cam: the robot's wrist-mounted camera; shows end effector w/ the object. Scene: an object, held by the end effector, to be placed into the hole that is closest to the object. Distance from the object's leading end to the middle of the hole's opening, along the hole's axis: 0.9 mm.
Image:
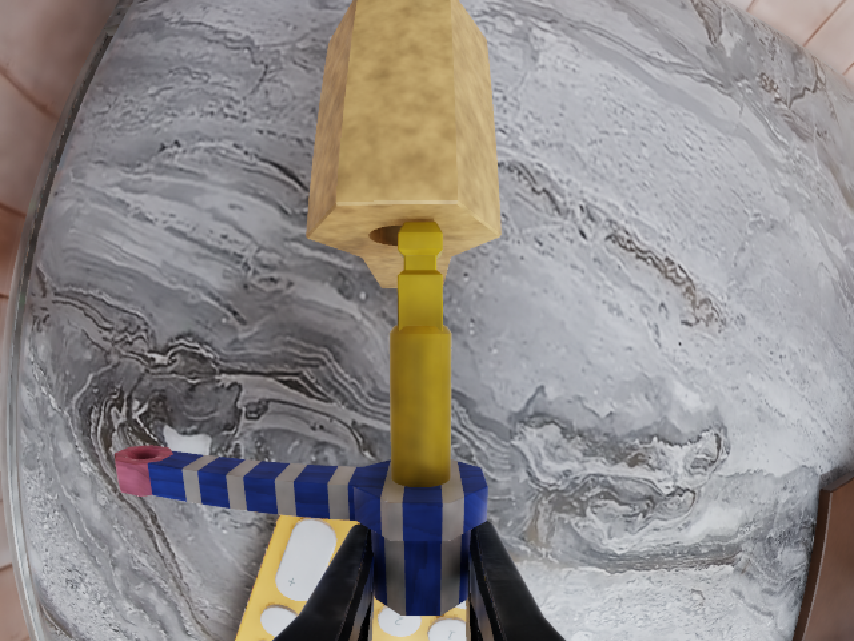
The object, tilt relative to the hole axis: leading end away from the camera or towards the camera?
Towards

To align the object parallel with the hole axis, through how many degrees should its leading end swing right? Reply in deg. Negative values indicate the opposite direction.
+0.3

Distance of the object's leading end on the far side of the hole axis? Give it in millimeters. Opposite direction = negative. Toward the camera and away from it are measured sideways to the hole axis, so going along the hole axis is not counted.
-10.3

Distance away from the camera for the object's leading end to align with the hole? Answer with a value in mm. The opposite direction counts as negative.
+10.3
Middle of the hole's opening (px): [402, 236]
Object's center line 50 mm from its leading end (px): [420, 475]
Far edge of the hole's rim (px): [402, 246]
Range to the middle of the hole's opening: 9.5 cm
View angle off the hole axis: 71.9 deg
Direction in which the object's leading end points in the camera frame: [0.00, -1.00, 0.00]
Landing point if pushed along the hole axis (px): [420, 220]
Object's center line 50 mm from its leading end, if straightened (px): [420, 484]
